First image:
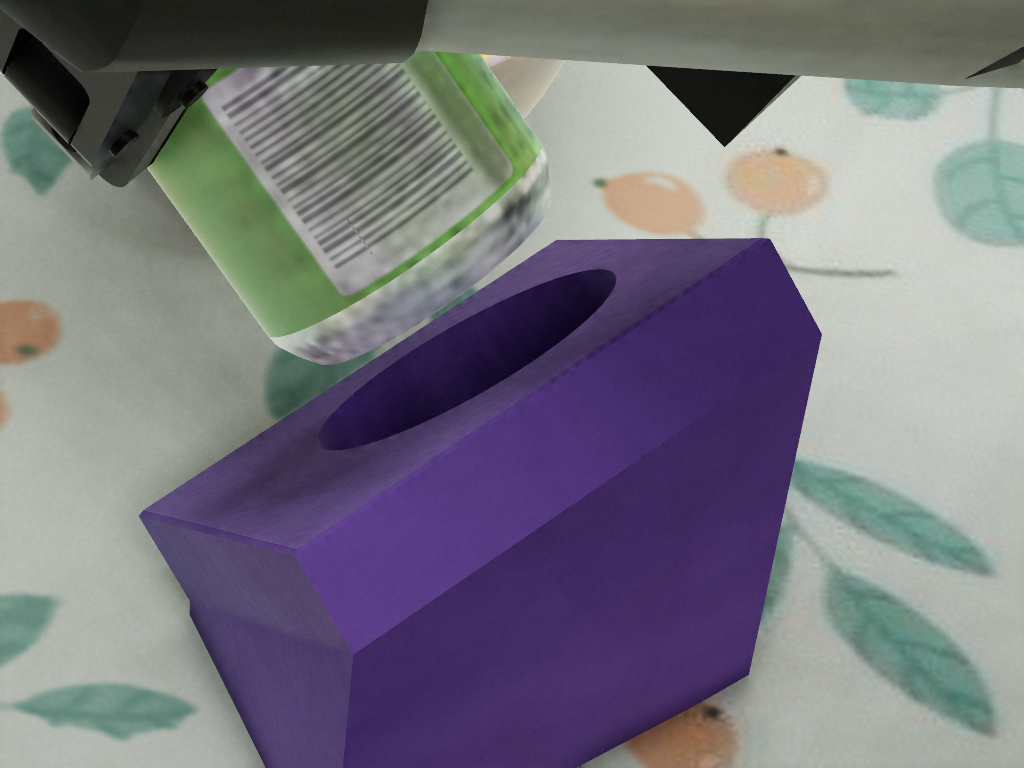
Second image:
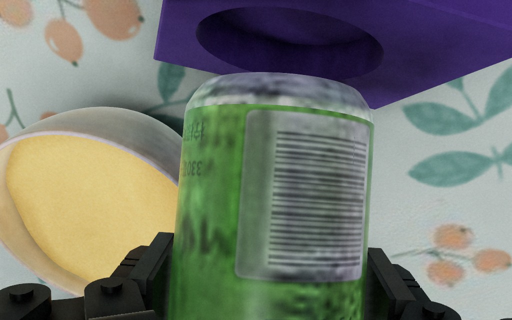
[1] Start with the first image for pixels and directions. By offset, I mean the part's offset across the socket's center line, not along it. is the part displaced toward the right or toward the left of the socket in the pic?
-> toward the right

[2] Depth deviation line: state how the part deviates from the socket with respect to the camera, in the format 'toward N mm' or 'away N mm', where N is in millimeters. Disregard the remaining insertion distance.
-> toward 2.1 mm

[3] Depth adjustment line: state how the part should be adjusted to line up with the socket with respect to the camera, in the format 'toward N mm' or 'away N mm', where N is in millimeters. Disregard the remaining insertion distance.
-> away 2.1 mm

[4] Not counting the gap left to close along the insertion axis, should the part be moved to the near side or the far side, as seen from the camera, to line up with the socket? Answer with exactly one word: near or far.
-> far

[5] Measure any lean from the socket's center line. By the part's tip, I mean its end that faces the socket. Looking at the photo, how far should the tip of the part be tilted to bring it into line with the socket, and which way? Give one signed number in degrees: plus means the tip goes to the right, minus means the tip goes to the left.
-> -5°
